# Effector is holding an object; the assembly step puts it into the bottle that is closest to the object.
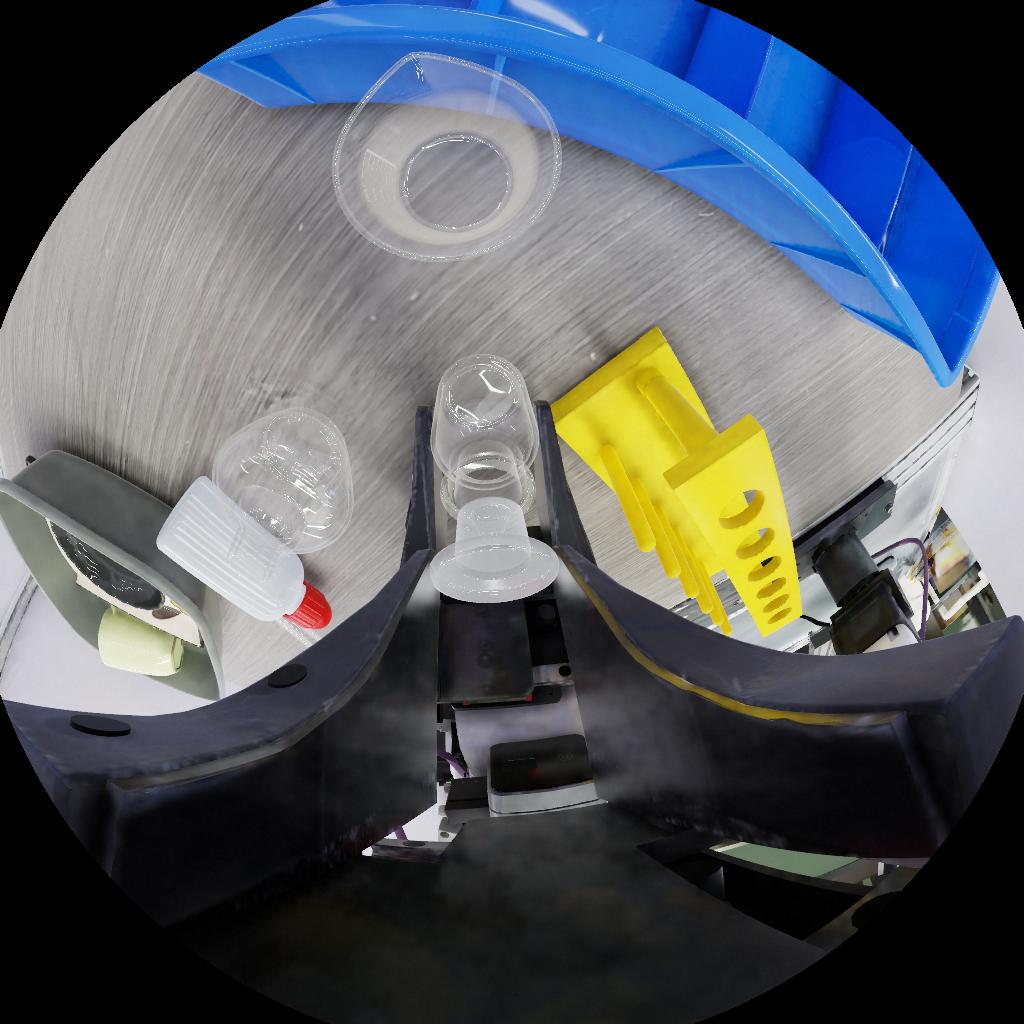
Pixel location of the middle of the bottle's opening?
[488, 496]
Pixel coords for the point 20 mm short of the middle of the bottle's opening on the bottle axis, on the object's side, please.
[491, 540]
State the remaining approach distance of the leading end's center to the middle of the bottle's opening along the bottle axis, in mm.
9.8 mm
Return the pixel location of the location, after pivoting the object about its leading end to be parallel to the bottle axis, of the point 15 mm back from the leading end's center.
[492, 552]
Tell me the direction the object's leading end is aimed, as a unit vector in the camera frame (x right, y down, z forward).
[-0.09, -0.81, 0.58]
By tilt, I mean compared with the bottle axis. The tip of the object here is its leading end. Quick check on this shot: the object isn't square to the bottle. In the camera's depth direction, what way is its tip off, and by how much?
Toward the camera, 9°
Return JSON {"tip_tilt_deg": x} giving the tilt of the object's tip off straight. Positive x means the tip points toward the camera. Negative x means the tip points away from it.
{"tip_tilt_deg": 9}
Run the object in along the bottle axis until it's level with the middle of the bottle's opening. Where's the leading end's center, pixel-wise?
[488, 496]
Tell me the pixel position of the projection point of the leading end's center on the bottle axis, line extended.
[489, 516]
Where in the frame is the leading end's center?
[490, 516]
